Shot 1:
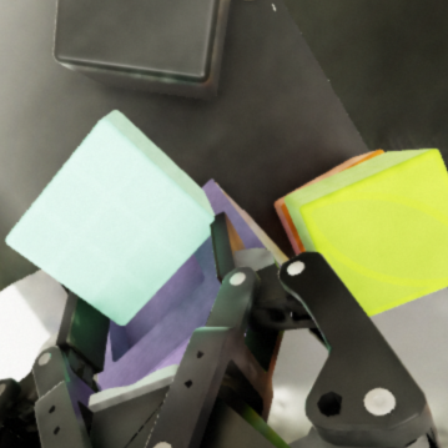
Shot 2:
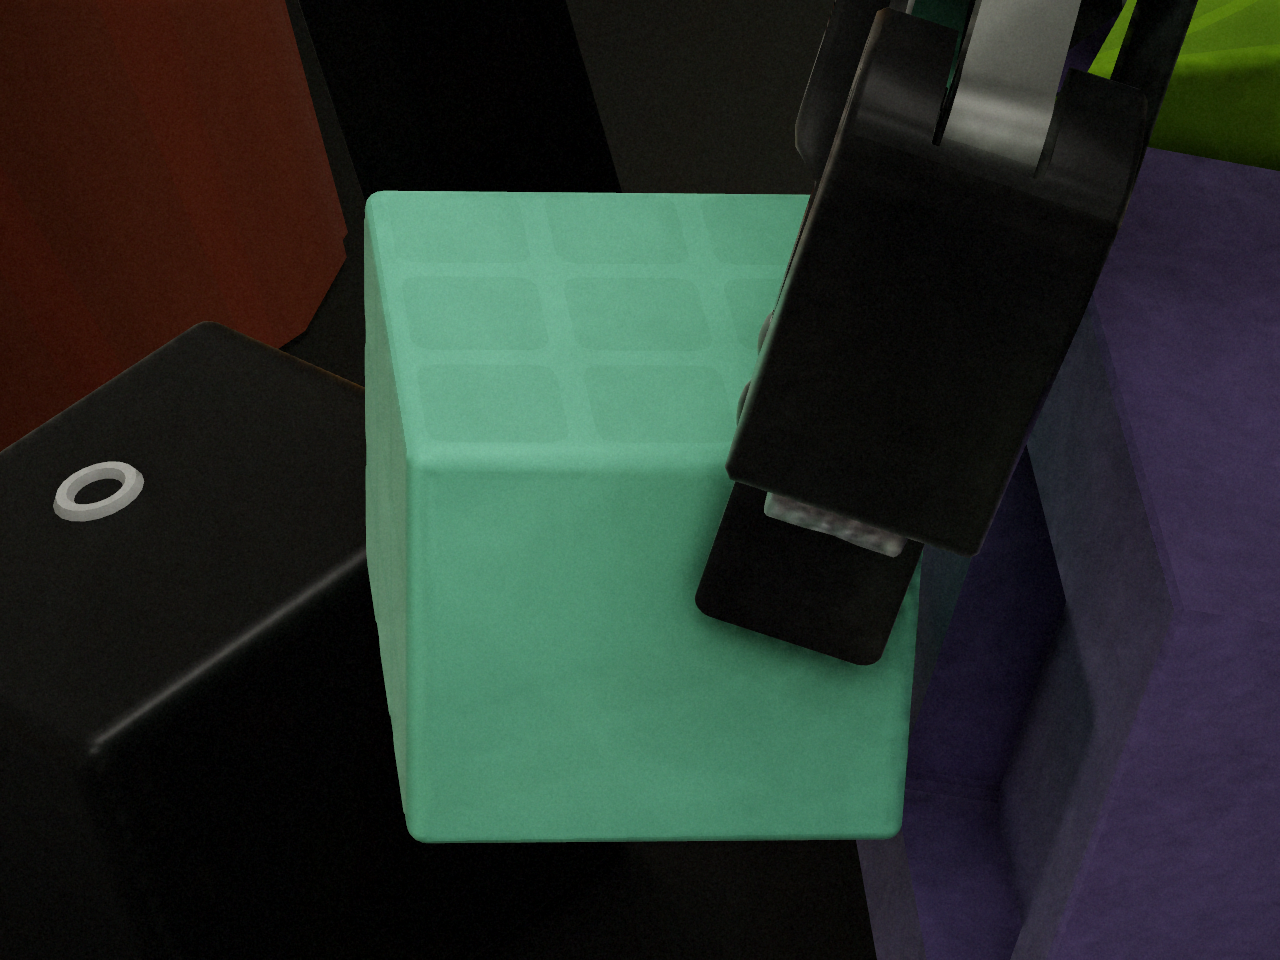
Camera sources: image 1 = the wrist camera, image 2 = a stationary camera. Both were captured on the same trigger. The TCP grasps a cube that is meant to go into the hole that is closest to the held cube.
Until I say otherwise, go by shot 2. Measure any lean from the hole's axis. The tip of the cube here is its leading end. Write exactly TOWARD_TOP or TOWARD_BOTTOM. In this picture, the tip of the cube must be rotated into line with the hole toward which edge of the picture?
TOWARD_BOTTOM
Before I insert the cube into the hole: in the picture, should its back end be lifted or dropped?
Lifted
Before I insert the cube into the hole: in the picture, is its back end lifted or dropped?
Dropped
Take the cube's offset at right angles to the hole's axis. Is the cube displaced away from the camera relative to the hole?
Yes
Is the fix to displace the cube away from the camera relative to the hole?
No
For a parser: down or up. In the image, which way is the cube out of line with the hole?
up
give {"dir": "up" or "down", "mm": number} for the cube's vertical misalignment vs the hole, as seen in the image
{"dir": "up", "mm": 26}
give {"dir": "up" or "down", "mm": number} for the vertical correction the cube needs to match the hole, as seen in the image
{"dir": "down", "mm": 26}
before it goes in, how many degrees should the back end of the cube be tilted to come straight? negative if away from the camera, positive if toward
+4°
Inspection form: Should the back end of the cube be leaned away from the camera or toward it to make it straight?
The back end should be leaned 4° toward the camera.
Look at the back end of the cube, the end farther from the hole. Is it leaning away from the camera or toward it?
Away
